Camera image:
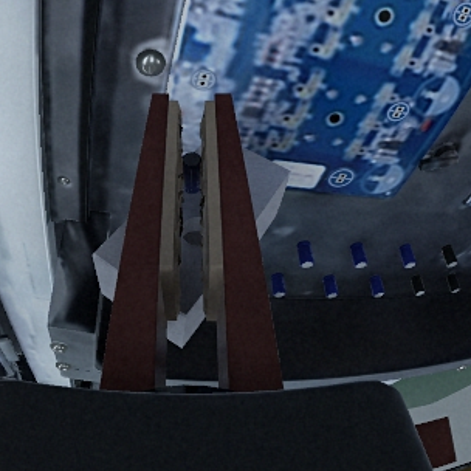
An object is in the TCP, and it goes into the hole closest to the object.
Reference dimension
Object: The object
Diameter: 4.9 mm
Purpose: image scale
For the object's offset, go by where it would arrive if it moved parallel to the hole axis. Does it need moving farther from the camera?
No.
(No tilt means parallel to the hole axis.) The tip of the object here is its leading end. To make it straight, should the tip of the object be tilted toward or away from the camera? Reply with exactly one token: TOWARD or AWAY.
TOWARD
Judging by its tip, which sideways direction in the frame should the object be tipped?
Left
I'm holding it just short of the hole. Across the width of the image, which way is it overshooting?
To the left.
